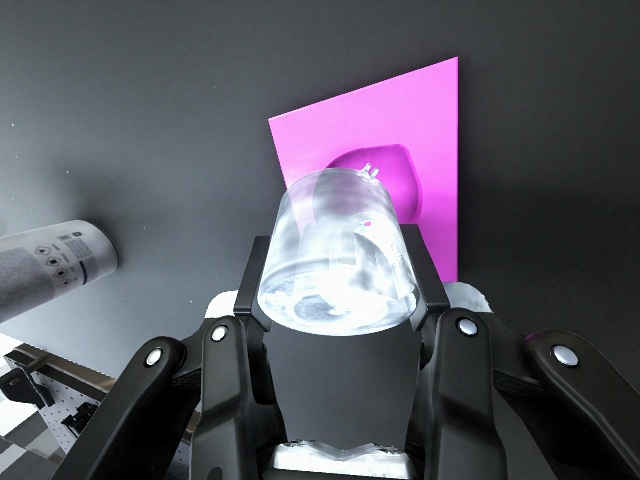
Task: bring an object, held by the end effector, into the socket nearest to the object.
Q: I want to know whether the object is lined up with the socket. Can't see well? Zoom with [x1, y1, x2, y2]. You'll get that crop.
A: [170, 70, 480, 380]
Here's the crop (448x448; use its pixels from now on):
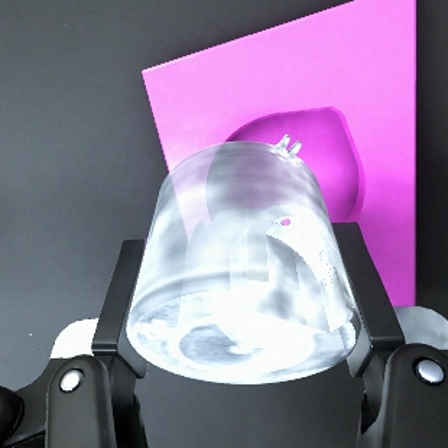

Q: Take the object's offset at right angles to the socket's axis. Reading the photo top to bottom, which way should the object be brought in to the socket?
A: Toward the top

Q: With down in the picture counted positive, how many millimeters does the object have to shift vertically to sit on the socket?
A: -4 mm

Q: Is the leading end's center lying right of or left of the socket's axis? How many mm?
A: 14 mm left

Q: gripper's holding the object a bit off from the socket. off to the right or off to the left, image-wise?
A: to the left

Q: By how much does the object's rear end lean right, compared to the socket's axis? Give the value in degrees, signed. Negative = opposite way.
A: 10

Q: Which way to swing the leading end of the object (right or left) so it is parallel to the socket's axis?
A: Right

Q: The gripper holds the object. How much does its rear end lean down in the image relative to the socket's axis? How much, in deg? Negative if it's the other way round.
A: 26

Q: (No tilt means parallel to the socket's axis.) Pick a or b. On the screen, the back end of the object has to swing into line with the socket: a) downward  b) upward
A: b
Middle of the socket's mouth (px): [284, 192]
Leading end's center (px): [241, 211]
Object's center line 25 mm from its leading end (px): [243, 265]
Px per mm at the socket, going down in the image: 2.5
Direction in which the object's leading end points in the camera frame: [0.03, -0.75, 0.66]
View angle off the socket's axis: 12 degrees

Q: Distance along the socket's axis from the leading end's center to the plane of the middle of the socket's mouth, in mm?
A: Can't tell exactly when looking along the axis: about 5 to 18 mm. A look from the side would help.
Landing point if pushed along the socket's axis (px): [247, 201]
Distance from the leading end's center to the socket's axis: 15 mm
